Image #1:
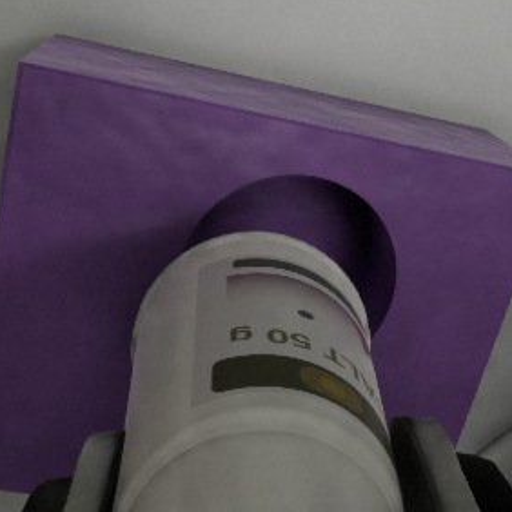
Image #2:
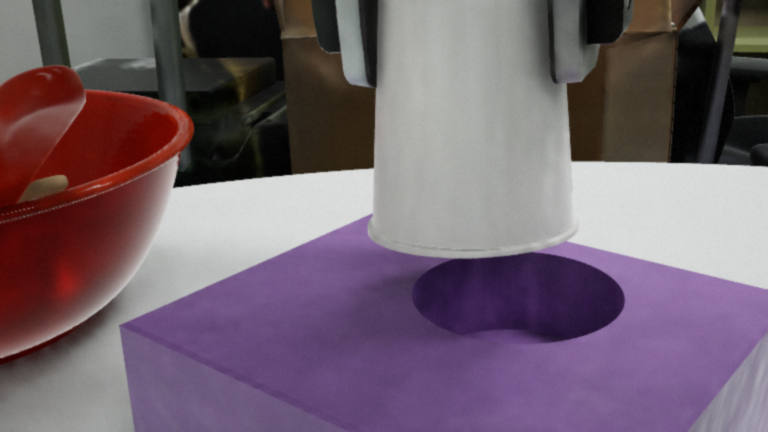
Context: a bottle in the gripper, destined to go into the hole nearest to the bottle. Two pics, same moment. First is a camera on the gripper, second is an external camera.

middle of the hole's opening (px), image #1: [287, 283]
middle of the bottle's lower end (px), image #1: [251, 345]
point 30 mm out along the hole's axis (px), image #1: [309, 364]
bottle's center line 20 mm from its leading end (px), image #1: [252, 402]
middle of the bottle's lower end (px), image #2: [472, 231]
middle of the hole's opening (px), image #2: [516, 292]
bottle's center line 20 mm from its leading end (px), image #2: [470, 141]
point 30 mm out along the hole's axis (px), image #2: [520, 165]
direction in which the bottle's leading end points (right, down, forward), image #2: [0.05, 0.97, 0.24]
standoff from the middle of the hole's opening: 15.2 mm
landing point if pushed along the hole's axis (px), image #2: [471, 294]
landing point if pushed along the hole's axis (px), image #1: [245, 305]
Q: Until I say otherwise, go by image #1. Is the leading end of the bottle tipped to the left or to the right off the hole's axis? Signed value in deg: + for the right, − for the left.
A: 3
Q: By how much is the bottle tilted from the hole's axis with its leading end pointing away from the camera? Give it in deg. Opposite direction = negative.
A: 6
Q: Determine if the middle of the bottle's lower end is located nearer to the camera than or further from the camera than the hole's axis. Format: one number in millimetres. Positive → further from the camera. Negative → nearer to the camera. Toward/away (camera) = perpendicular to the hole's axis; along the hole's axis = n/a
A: 3.2
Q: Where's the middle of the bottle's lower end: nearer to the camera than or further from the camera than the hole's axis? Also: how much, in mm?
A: 3.2 mm further
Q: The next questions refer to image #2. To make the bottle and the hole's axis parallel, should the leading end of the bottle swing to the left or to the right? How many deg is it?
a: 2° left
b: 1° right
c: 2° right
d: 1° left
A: a
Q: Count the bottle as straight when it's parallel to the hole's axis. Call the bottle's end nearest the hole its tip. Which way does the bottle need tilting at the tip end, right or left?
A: Left
